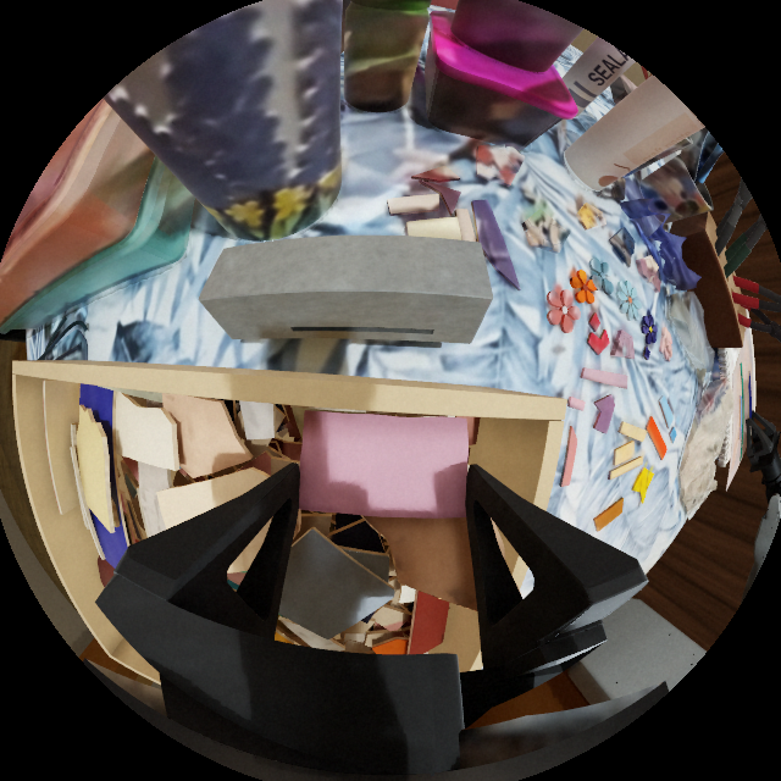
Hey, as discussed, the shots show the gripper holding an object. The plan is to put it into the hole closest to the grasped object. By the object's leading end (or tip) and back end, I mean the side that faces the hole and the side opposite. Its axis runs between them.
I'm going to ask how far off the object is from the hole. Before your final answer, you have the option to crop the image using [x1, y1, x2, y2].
[290, 220, 650, 580]
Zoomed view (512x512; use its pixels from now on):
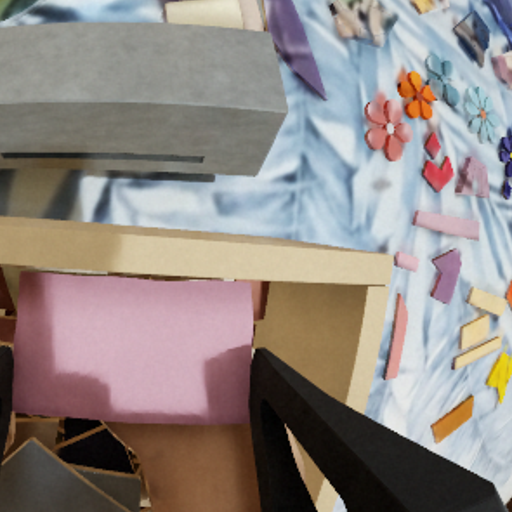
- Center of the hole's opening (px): (99, 155)
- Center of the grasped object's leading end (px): (135, 277)
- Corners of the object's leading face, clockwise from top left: (20, 270), (250, 280), (247, 281), (23, 272)
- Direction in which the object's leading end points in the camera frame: [0.04, -0.98, 0.20]
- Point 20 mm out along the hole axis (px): (93, 208)
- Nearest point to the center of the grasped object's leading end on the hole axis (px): (87, 276)
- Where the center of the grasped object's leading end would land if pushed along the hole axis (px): (141, 155)
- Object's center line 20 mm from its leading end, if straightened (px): (131, 345)
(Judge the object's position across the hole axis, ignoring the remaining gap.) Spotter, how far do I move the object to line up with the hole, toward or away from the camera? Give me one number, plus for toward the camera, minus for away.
-2.6 mm
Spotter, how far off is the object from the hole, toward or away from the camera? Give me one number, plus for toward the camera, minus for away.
+2.6 mm
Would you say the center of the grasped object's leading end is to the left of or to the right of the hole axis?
Right
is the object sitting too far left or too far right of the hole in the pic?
too far right
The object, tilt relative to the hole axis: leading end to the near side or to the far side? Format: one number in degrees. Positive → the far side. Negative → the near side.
-9
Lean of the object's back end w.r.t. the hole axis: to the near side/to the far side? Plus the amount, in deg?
9° to the far side
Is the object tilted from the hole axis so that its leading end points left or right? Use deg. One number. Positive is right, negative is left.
-1
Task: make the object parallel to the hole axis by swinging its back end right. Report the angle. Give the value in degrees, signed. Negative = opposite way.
-1
